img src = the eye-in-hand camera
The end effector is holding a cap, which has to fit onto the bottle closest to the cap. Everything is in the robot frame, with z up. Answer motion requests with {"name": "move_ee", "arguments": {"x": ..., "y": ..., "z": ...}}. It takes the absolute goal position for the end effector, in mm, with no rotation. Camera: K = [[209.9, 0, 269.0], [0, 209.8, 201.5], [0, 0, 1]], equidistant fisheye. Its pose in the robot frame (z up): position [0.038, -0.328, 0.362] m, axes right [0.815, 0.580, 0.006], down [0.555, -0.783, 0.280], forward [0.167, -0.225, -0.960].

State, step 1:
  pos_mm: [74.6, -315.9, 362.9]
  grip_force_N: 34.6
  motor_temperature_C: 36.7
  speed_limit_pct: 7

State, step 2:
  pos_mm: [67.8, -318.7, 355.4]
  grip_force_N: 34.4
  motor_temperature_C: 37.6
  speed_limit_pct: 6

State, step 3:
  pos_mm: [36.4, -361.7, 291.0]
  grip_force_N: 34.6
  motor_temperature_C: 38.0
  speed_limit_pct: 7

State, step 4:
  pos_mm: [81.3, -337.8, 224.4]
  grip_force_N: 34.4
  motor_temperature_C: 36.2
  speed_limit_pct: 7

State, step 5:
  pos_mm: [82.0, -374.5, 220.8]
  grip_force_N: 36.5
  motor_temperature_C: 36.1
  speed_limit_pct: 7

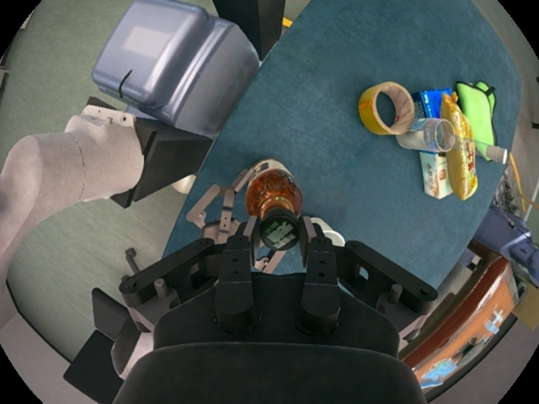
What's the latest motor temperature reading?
36.1 C
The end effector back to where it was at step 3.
{"name": "move_ee", "arguments": {"x": 36.4, "y": -361.7, "z": 291.0}}
